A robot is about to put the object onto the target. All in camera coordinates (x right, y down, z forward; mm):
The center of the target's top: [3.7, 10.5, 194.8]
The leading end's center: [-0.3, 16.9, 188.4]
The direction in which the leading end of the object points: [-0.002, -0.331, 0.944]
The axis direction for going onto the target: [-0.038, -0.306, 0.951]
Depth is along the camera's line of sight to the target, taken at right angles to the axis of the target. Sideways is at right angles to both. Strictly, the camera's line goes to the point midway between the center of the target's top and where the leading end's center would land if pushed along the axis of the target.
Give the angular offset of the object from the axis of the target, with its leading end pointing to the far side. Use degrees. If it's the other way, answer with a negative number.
-1

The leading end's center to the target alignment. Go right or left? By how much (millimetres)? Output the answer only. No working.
right, 4.7 mm

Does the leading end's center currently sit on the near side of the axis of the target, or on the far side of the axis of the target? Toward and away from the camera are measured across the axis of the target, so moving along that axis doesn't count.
far side

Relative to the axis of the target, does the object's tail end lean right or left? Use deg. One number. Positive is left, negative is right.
2
